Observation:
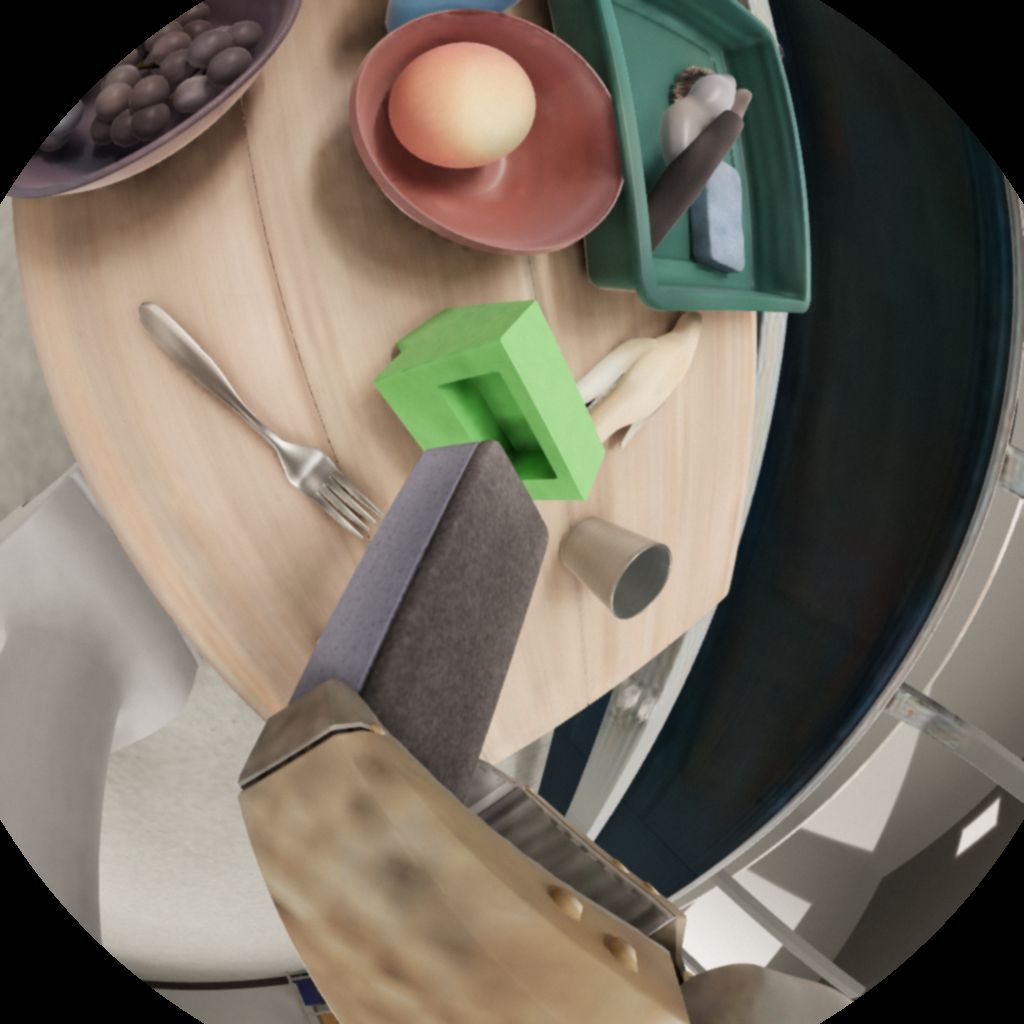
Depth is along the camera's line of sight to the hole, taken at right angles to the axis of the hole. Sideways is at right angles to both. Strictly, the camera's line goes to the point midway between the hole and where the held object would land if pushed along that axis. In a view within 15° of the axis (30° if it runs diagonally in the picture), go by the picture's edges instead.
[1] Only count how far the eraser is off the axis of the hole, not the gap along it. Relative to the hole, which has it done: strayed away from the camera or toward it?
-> toward
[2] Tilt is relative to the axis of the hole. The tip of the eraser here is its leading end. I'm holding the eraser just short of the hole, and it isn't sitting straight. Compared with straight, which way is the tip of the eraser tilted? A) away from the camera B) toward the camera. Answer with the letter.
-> A
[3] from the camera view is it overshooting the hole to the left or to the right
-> to the right
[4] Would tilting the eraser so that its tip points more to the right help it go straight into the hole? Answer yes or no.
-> yes
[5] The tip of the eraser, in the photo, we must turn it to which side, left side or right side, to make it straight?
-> right
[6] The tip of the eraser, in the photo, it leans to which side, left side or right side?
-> left
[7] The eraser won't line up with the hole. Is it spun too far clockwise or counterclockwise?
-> It's spun 4° too far clockwise.
